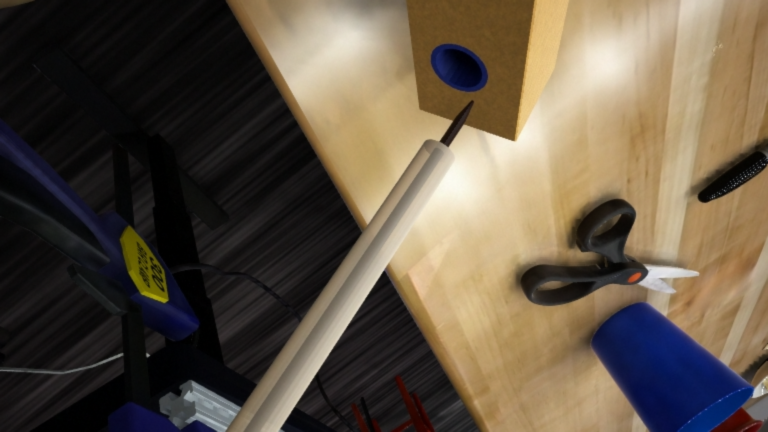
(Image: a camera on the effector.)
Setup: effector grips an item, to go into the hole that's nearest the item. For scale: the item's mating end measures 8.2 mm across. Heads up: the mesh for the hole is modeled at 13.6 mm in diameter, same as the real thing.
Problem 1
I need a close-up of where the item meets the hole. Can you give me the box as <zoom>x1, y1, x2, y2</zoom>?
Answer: <zoom>410, 0, 620, 210</zoom>
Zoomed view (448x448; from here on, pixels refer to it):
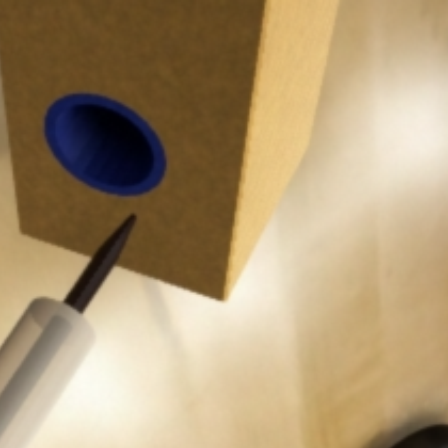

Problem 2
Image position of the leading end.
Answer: [133, 216]

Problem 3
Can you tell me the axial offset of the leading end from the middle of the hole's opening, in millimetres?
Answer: 14.5 mm

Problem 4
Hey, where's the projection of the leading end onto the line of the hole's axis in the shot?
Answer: [52, 230]

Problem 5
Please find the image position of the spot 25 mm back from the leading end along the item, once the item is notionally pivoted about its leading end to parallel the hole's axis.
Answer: [32, 390]

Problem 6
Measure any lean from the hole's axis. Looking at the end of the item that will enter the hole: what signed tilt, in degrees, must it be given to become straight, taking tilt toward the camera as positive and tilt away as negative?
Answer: -2°

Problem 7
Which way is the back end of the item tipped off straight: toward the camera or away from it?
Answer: The back end is tipped away from the camera.

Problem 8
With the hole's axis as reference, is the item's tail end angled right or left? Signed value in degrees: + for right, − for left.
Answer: -3

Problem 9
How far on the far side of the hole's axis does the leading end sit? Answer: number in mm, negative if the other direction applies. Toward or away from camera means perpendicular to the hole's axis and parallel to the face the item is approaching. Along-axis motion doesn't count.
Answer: -10.6

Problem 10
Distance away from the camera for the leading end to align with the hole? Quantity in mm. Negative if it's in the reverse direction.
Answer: 10.6
